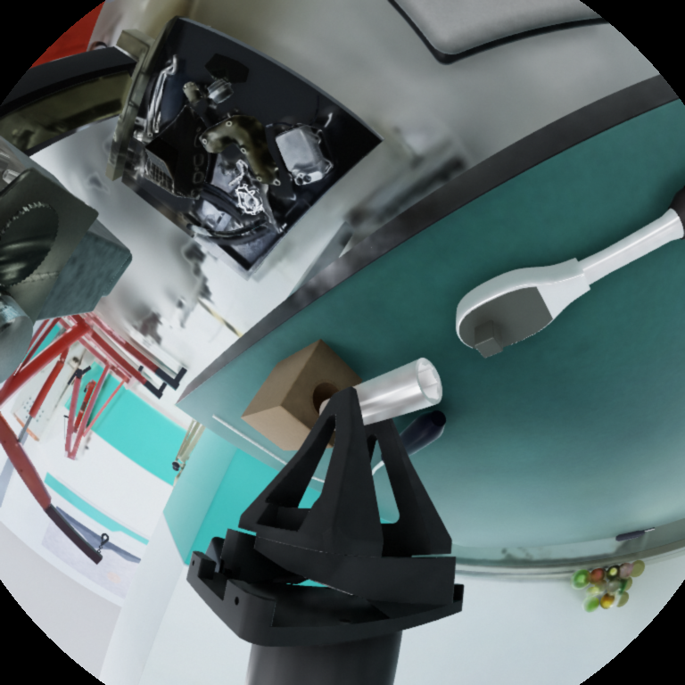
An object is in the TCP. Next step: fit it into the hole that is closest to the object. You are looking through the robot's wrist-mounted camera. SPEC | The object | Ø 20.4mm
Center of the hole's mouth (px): (328,400)
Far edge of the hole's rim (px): (341,397)
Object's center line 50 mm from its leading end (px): (403,390)
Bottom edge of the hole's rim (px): (332,418)
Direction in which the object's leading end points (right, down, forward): [-0.66, 0.38, 0.64]
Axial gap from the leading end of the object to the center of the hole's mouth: 4.1 mm
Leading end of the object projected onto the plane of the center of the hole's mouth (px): (326,416)
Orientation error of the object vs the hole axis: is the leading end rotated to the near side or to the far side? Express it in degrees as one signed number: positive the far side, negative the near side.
-2
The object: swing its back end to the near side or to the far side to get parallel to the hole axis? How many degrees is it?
Near side, 2°
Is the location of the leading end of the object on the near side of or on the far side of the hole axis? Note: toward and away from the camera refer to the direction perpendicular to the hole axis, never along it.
Near side
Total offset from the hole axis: 9.3 mm
